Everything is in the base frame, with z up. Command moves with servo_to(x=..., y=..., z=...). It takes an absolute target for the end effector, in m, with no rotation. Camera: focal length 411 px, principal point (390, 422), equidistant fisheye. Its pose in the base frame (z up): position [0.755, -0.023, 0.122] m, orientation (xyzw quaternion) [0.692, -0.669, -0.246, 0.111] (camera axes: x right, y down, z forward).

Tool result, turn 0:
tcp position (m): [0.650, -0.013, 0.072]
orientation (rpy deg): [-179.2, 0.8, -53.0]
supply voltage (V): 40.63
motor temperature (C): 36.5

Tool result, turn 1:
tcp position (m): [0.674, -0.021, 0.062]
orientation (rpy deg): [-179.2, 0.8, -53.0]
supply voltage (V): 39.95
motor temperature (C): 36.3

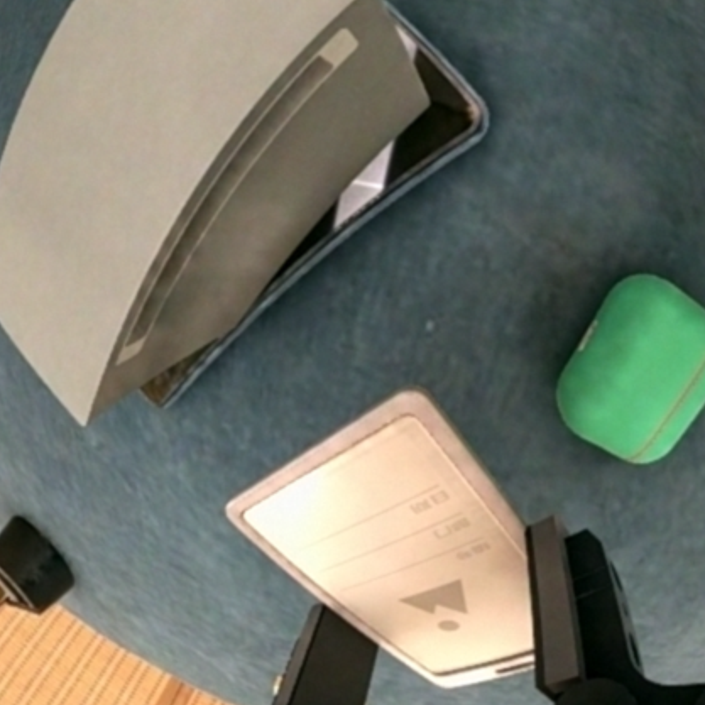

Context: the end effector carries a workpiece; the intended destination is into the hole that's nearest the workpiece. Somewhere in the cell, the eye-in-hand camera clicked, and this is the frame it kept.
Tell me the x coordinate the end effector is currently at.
0.674 m
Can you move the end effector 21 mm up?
servo_to(x=0.674, y=-0.021, z=0.083)
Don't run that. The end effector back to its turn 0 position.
servo_to(x=0.650, y=-0.013, z=0.072)
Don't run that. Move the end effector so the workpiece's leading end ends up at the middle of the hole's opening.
servo_to(x=0.719, y=-0.013, z=0.068)
